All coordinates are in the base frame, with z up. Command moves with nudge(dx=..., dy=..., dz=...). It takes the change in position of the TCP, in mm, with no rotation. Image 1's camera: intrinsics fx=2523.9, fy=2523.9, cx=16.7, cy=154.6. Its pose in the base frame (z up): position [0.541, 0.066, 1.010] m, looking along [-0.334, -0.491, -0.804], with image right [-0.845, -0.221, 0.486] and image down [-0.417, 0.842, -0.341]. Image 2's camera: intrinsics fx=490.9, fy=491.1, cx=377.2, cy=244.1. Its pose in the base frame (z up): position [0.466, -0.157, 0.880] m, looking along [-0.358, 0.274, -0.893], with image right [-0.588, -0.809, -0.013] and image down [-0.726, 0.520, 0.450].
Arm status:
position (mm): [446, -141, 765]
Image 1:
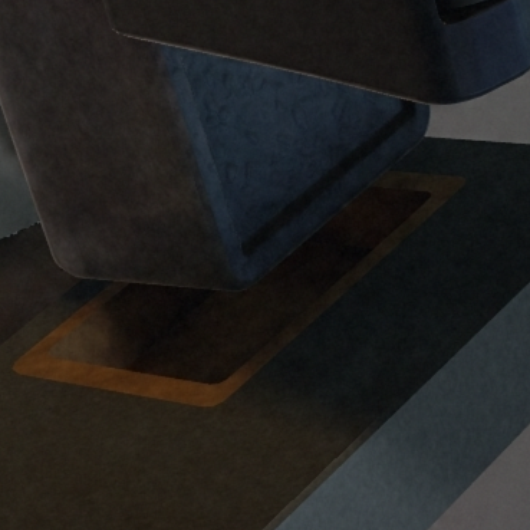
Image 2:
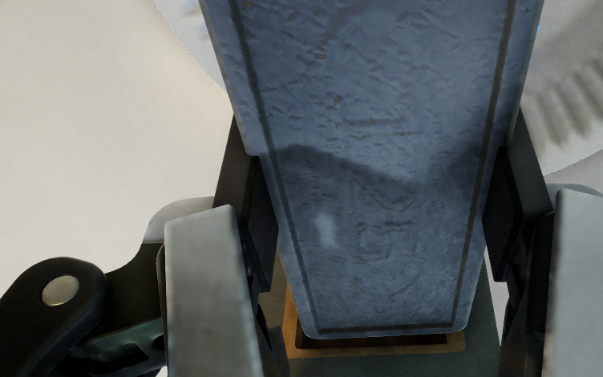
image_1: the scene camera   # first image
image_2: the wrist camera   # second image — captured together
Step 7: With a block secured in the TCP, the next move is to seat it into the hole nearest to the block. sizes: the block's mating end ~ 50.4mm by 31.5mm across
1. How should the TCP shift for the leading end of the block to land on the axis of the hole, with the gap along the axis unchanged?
nudge(dx=3, dy=3, dz=-1)
